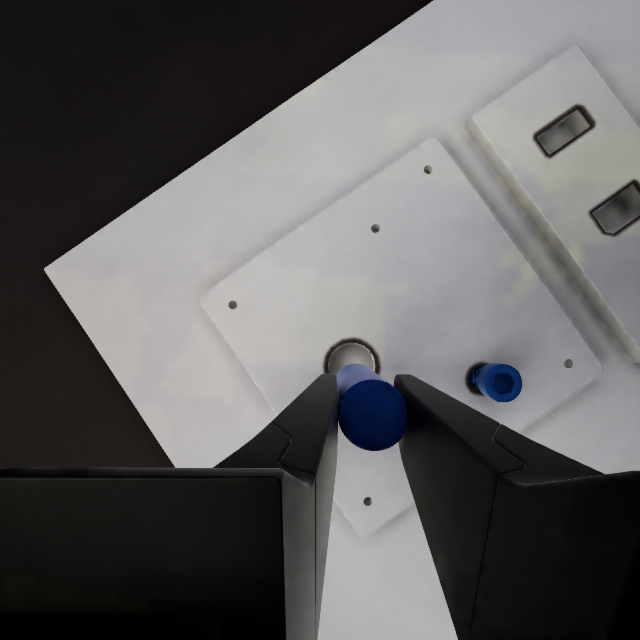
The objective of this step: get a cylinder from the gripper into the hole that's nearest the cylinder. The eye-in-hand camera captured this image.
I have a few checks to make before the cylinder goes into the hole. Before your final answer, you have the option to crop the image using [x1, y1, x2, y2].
[290, 340, 420, 470]
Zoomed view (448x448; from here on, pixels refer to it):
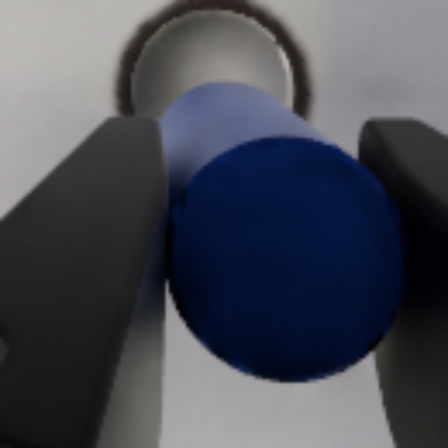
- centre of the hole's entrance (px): [212, 91]
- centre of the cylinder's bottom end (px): [228, 161]
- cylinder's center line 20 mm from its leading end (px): [246, 191]
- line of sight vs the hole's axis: 6 deg
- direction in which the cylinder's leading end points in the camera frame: [0.01, 0.04, 1.00]

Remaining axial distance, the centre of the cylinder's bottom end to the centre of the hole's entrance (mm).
Hard to tell when looking along the axis: probably 6 to 23 mm. A side view would settle it.
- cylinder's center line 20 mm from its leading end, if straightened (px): [244, 193]
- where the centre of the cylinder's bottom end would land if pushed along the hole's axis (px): [218, 142]

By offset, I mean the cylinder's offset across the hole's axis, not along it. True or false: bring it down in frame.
False

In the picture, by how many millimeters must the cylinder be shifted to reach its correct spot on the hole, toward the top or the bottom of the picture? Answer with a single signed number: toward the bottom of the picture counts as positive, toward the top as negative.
-6 mm

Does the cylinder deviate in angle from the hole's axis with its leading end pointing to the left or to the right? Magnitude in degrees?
1 deg left
